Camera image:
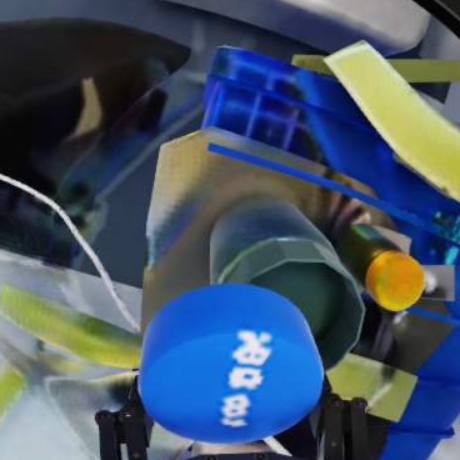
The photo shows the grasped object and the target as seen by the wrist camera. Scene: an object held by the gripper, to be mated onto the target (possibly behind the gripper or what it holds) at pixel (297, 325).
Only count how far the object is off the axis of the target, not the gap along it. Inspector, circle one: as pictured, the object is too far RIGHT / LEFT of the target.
Left
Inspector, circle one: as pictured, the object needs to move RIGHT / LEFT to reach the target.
Right
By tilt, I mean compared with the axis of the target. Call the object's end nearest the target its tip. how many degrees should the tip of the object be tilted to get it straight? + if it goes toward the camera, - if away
-11°
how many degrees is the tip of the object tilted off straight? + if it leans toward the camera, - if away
+11°
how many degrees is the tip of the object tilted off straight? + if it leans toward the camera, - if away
+11°
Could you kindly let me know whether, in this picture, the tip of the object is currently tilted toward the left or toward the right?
The tip is tilted toward the right.
